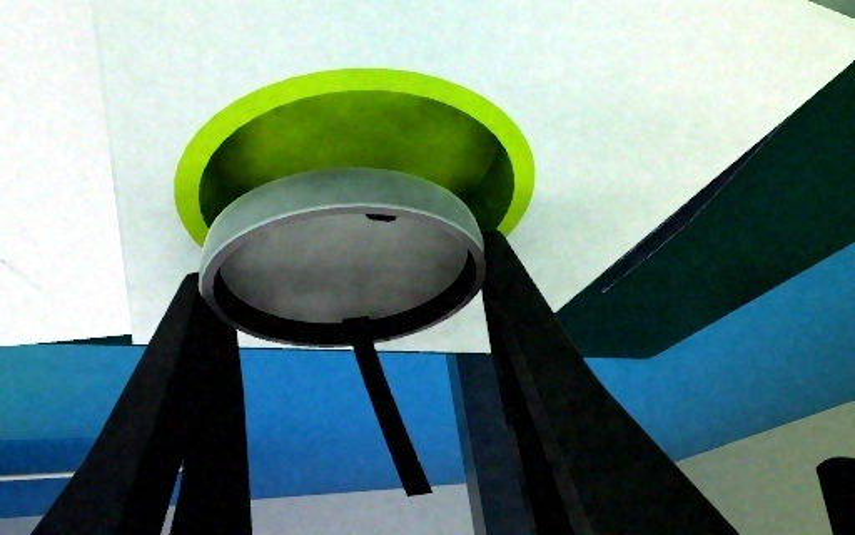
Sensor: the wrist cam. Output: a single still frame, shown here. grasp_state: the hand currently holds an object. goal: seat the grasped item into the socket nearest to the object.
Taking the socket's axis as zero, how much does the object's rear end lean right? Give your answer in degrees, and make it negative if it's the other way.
0.3
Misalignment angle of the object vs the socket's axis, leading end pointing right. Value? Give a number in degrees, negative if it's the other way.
-0.3
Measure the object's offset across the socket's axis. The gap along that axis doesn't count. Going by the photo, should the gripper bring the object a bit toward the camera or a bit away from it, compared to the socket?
A bit toward the camera, 4.7 mm.
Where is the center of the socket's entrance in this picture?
(363, 211)
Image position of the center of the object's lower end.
(346, 247)
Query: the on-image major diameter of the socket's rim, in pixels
315 px
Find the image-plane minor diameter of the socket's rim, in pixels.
196 px
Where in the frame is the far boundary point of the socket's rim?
(367, 286)
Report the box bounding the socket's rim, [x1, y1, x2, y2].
[199, 90, 514, 287]
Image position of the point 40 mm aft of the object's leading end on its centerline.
(365, 481)
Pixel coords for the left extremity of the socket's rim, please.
(204, 222)
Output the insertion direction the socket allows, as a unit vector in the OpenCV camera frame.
[-0.13, -0.85, 0.51]
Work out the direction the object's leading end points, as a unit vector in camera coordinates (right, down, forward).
[-0.14, -0.85, 0.51]
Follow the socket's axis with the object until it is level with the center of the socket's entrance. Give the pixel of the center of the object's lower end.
(345, 228)
